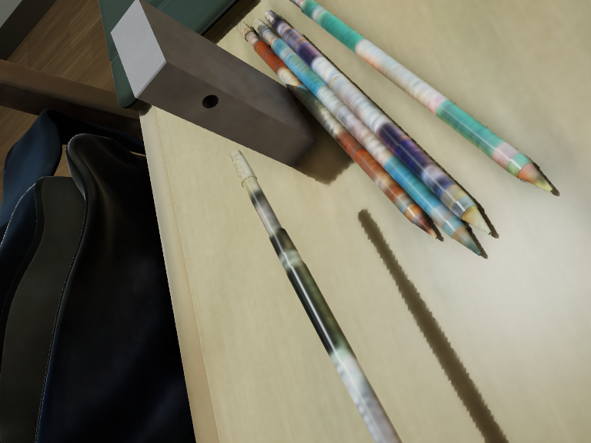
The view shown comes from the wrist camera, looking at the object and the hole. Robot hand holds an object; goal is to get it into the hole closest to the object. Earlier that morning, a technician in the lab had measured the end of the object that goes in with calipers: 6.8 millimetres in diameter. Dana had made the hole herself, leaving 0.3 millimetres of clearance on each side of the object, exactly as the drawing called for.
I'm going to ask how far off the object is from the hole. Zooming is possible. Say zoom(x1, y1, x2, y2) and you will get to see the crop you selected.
zoom(130, 70, 290, 230)
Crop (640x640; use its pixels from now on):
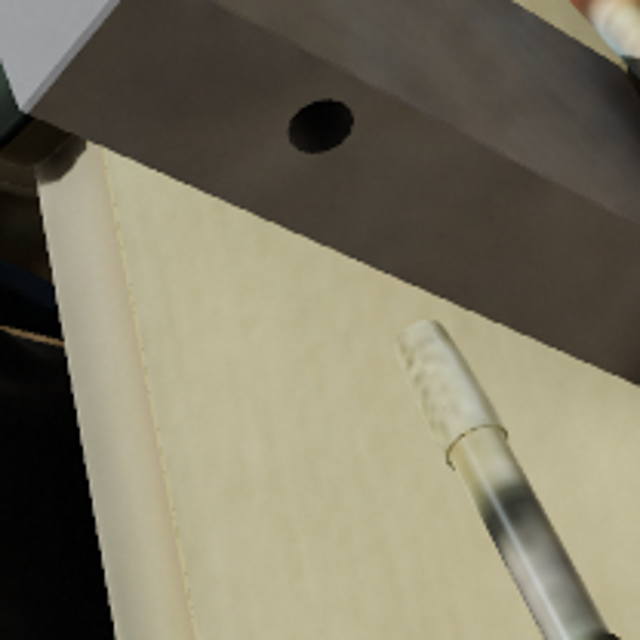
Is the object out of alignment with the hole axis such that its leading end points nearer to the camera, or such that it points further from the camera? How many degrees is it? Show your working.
Leading end at [417, 336]
30 mm back along its center line: [538, 561]
If it were straight, that would be at [523, 558]
The difference has a component of 9.9 px further from the camera
At about 5.94 px/mm, that's 9.9 / 5.94 = 1.7 mm
Its rear end leans asin(1.7 / 30) = 3° that way, so its leading end points nearer to the camera
Final answer: 3° nearer
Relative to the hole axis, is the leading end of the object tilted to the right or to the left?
left
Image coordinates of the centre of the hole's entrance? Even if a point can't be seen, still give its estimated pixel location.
[320, 126]
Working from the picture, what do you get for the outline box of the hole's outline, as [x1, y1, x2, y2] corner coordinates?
[288, 99, 353, 153]
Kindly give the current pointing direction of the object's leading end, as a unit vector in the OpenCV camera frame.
[-0.43, -0.77, 0.47]
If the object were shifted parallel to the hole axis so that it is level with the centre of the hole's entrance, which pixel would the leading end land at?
[324, 141]
